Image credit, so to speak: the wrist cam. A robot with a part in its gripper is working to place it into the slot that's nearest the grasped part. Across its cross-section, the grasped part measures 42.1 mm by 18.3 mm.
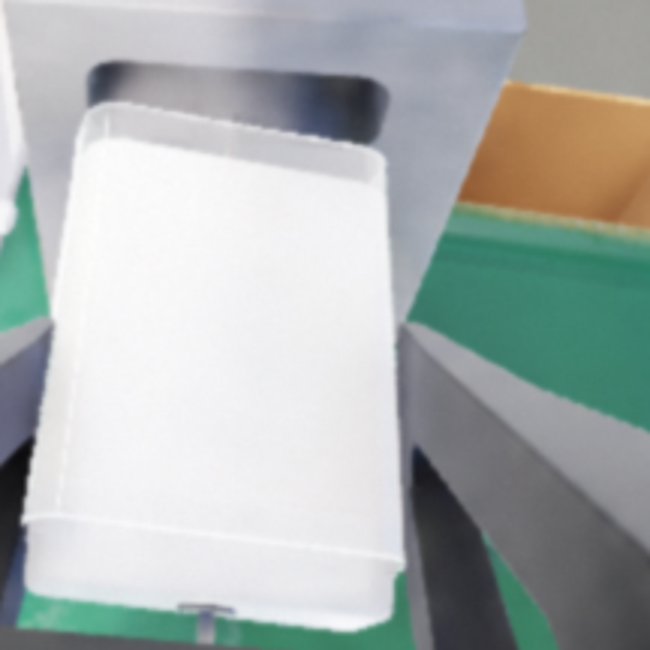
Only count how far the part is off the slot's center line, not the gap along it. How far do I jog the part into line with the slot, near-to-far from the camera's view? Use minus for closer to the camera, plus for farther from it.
+1.6 mm

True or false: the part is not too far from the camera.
True

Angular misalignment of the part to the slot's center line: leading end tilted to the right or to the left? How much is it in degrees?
right, 0.8°

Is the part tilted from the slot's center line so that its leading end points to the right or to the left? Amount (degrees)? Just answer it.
right, 0.8°

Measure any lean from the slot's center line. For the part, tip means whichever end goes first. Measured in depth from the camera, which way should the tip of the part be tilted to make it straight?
Away from the camera

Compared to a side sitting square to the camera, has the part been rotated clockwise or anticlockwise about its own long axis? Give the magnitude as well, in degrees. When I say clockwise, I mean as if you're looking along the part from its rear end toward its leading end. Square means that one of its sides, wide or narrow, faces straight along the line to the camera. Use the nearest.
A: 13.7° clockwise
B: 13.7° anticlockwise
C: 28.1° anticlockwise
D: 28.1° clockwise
A

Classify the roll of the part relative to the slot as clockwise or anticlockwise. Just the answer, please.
clockwise

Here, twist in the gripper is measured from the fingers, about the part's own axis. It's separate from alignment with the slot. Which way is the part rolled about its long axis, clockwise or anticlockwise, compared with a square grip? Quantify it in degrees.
clockwise, 14.9°
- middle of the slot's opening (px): [235, 107]
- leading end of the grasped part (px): [232, 114]
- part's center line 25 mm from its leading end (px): [222, 292]
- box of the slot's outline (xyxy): [85, 61, 390, 149]
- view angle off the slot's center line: 57.4°
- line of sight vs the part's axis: 61.1°
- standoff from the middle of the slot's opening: 2.3 mm
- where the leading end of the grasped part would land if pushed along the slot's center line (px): [232, 100]
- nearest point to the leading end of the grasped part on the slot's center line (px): [235, 120]
